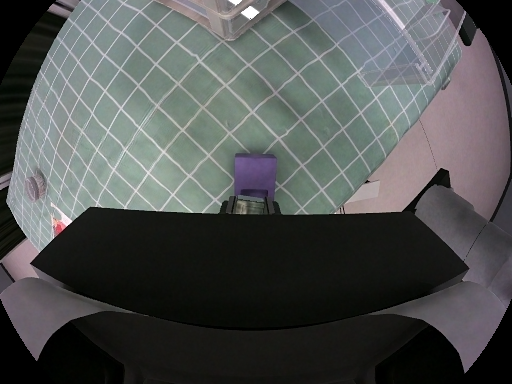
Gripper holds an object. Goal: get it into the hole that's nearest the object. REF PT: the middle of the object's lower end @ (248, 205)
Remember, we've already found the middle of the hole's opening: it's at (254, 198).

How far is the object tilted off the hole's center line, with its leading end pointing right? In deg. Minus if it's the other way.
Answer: -1
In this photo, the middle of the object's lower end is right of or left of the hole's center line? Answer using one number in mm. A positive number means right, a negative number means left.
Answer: -6.9
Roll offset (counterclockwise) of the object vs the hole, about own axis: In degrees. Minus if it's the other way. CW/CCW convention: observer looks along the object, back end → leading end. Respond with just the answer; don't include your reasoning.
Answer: -8
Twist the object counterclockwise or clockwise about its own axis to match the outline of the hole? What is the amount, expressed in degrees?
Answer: 8° counterclockwise
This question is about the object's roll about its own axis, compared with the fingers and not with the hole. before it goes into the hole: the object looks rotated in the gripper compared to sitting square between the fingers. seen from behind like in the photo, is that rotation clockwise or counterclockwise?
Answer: clockwise
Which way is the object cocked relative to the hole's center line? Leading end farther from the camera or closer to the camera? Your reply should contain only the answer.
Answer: farther
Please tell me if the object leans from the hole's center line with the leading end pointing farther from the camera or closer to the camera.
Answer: farther
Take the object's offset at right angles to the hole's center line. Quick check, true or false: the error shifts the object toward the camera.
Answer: False
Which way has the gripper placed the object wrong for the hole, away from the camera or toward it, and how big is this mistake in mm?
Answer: Away from the camera, 2.7 mm.
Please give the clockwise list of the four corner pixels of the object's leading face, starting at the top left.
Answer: (236, 194), (263, 198), (260, 216), (234, 212)
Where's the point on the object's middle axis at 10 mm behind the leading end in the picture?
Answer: (249, 208)
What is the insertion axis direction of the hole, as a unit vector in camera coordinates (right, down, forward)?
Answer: [-0.07, -0.35, 0.93]
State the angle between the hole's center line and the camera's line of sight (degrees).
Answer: 23
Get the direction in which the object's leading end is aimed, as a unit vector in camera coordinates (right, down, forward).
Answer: [-0.07, -0.24, 0.97]
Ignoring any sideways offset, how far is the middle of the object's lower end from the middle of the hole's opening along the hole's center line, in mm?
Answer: Hard to tell at this size: probably 3 to 26 mm. A closer look would settle it.
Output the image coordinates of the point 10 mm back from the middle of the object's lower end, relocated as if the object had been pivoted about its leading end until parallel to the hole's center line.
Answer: (249, 209)
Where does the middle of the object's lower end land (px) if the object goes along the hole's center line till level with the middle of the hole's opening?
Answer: (248, 201)
